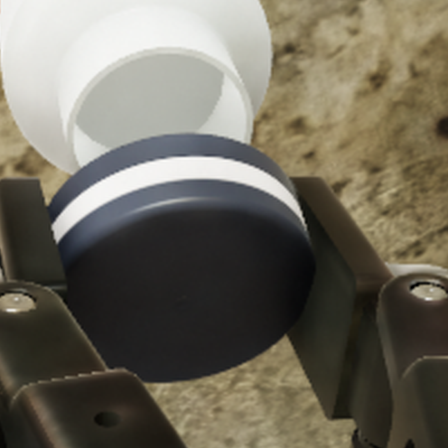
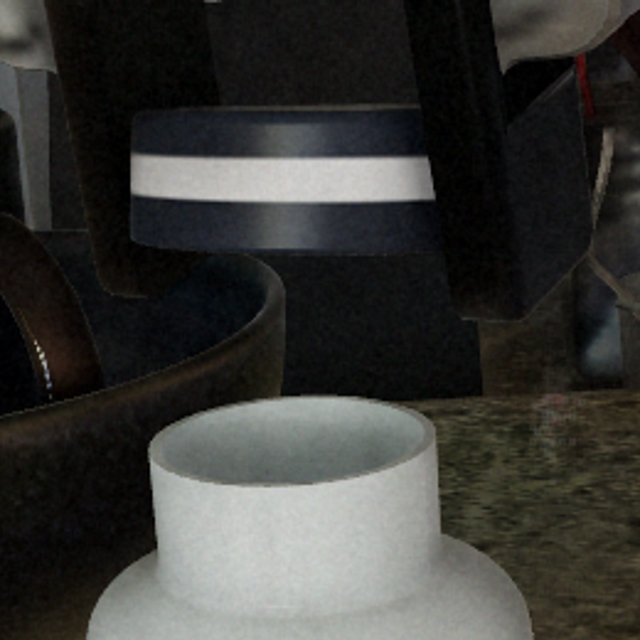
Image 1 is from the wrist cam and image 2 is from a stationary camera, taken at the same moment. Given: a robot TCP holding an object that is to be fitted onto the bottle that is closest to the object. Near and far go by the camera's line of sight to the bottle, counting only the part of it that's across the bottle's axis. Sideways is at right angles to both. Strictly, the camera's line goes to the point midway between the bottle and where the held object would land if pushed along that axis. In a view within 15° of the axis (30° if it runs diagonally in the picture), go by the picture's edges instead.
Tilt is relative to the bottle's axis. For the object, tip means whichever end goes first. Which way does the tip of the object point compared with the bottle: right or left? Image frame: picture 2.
Left

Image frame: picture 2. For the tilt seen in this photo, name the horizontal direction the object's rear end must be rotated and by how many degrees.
Left, 5.2°

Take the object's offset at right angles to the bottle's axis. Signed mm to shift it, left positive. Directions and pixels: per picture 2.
3.8 mm

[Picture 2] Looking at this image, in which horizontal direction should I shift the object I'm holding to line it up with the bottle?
To the left.

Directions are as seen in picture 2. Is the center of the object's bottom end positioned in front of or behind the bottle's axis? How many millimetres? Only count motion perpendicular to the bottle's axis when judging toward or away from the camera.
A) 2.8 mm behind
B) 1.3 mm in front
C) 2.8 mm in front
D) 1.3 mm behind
A

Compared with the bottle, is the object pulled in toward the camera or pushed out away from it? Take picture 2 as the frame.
Pushed out

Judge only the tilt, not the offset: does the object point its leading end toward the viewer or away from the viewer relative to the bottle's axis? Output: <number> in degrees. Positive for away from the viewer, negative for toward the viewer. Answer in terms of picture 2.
-8.5
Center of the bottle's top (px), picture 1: (160, 132)
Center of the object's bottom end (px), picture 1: (169, 231)
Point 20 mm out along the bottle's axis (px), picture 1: (182, 200)
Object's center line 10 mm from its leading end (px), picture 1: (178, 280)
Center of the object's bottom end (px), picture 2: (311, 240)
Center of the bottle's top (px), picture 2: (289, 438)
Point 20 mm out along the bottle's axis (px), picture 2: (277, 265)
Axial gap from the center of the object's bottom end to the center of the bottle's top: 21.9 mm
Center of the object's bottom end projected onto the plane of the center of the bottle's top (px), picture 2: (324, 428)
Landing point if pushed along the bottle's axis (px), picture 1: (147, 155)

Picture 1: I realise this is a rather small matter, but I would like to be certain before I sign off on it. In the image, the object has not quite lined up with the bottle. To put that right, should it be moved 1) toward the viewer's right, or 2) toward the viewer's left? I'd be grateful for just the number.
1

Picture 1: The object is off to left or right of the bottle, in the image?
Left
